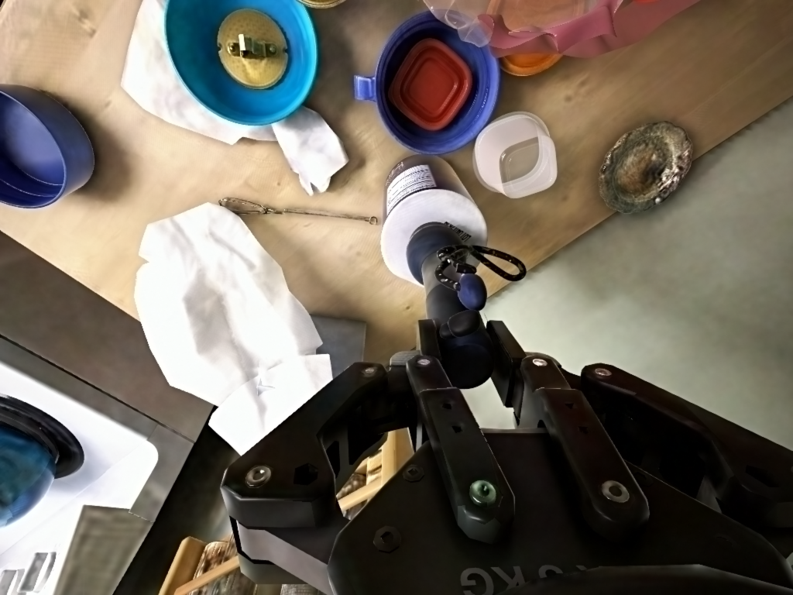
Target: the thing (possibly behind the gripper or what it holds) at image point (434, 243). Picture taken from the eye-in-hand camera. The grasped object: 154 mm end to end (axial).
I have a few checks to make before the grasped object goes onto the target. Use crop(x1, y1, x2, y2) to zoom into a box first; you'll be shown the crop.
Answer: crop(330, 140, 580, 390)
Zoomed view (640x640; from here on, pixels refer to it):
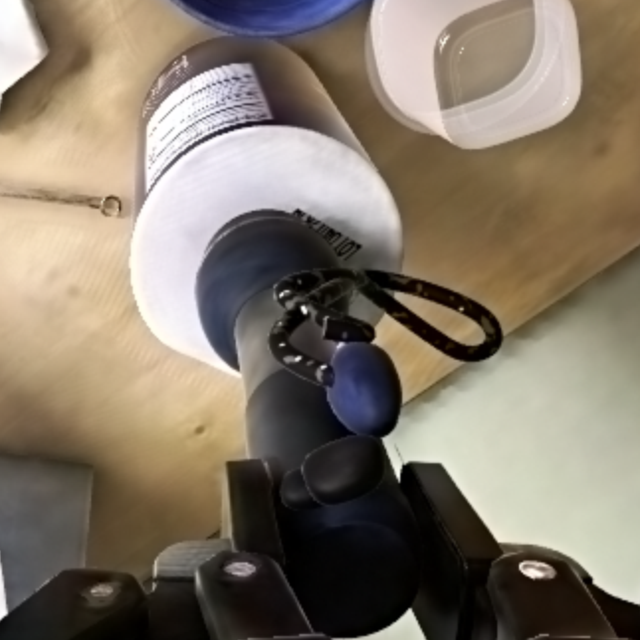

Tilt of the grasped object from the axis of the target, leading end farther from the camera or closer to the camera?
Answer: Farther

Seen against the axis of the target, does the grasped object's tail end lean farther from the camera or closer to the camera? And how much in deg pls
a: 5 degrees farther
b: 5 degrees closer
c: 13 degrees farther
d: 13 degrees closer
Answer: b

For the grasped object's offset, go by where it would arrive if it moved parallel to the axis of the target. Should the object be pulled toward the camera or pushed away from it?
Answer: pushed

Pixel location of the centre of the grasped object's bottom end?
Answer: x=264, y=271

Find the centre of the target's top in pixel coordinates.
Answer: x=267, y=264

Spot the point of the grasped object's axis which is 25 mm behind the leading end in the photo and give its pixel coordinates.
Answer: x=272, y=299

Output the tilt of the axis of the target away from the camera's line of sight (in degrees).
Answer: 24

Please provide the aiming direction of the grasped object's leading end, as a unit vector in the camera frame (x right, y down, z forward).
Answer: [0.00, -0.45, 0.89]

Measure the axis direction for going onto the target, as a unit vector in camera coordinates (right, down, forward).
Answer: [-0.03, -0.53, 0.85]

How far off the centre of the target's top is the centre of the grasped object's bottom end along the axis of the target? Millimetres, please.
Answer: 6 mm

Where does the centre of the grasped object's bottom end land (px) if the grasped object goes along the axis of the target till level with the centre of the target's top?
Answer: x=262, y=263

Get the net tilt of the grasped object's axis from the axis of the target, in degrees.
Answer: 5
